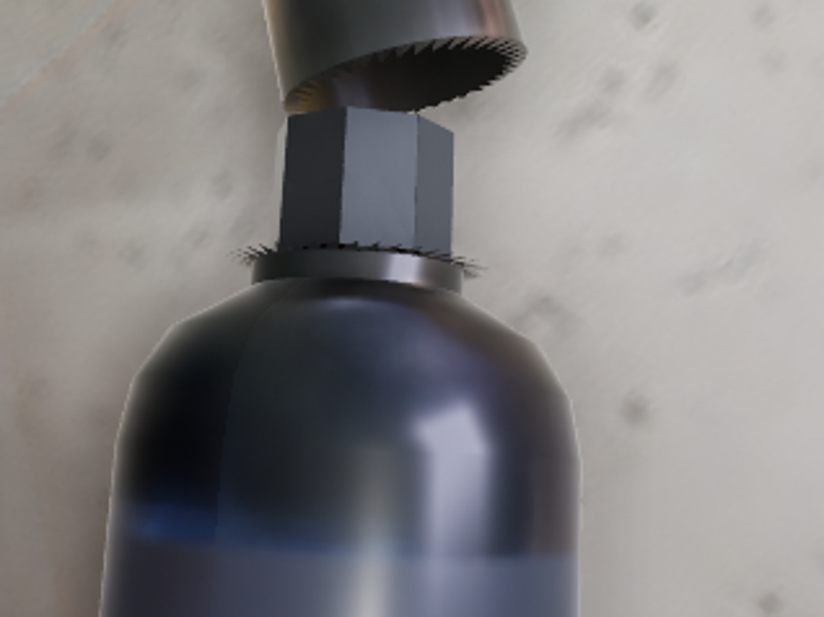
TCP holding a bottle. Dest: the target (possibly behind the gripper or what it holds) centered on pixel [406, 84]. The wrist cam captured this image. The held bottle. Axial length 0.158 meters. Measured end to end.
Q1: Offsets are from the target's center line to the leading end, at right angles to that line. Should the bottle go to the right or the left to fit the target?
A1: It should go to the right.

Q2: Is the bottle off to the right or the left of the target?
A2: It's off to the left.

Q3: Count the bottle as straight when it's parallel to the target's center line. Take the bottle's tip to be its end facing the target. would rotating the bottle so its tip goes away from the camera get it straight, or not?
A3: no

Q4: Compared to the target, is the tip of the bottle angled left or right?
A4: Right.

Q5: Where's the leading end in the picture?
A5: [364, 134]

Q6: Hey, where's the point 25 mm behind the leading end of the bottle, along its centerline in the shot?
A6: [353, 343]

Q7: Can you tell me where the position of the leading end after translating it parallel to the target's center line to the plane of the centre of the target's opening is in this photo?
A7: [355, 94]
